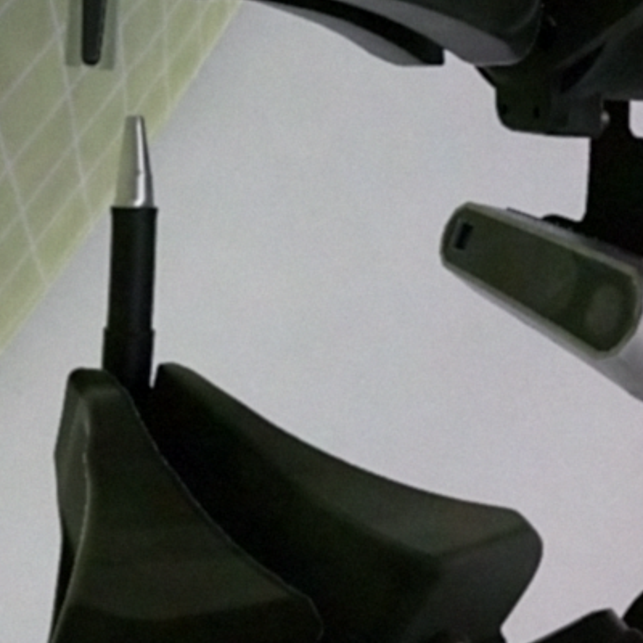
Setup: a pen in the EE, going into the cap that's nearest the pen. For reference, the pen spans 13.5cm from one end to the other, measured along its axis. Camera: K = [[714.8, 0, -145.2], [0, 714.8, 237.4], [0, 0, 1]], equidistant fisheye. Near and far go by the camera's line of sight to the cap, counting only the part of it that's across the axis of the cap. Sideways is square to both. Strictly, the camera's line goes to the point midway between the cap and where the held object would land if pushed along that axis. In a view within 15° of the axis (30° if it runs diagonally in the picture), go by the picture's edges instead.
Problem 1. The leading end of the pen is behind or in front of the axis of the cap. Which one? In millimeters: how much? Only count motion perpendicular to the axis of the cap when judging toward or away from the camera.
Hard to tell from this view: probably between 7.0 mm in front and 16.0 mm behind. A closer look or another angle would help.
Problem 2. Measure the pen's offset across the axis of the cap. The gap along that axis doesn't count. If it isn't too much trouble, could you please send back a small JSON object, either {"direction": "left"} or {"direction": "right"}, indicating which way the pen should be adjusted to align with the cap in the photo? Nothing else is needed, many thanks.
{"direction": "left"}
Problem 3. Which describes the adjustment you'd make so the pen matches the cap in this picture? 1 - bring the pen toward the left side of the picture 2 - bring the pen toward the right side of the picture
1
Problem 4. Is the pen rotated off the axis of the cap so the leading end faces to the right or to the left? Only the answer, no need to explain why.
Left
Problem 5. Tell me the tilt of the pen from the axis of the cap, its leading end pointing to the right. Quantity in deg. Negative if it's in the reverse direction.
-5.9
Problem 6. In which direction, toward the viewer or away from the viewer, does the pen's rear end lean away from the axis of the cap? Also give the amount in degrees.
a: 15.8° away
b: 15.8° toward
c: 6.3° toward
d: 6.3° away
c
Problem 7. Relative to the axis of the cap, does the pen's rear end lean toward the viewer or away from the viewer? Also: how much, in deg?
Toward, 6.3°
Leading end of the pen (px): [134, 115]
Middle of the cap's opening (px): [89, 68]
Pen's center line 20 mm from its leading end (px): [133, 233]
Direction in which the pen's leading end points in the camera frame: [0.00, -1.00, -0.09]
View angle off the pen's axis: 85.1°
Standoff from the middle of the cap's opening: 7.4 mm
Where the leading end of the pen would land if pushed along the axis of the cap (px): [138, 72]
